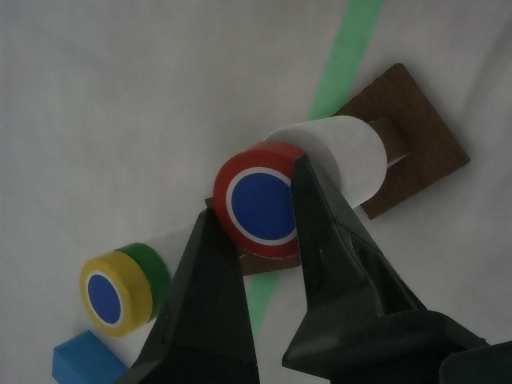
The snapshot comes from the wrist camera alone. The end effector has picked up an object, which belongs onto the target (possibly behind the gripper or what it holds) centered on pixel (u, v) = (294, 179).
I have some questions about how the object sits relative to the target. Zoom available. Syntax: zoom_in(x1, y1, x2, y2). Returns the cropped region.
zoom_in(160, 80, 370, 290)
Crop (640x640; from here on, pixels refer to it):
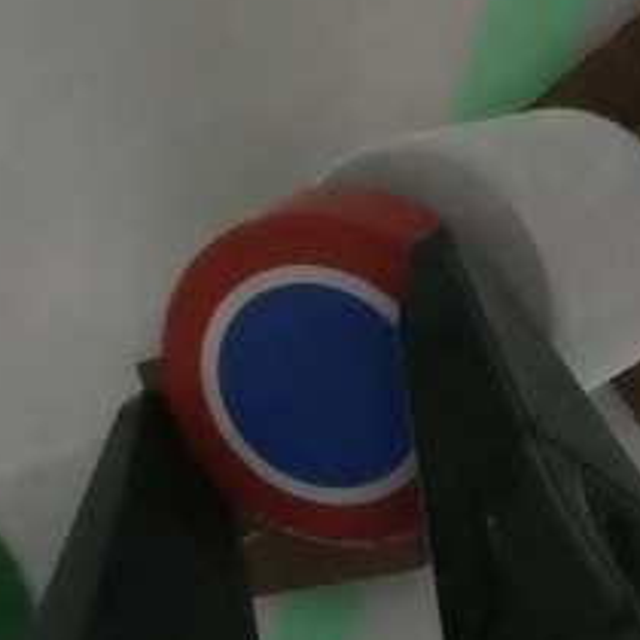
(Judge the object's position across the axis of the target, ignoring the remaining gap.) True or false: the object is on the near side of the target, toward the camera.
False
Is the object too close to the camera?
No.
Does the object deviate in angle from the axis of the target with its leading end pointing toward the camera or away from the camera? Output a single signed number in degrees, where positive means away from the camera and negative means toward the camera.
+9
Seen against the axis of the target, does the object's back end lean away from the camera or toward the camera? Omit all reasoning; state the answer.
toward
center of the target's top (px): (409, 304)
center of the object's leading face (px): (358, 345)
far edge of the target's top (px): (290, 352)
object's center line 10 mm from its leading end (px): (327, 378)
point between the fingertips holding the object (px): (309, 337)
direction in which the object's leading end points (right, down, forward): [0.38, -0.37, 0.85]
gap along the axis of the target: 7.1 mm
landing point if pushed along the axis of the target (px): (389, 332)
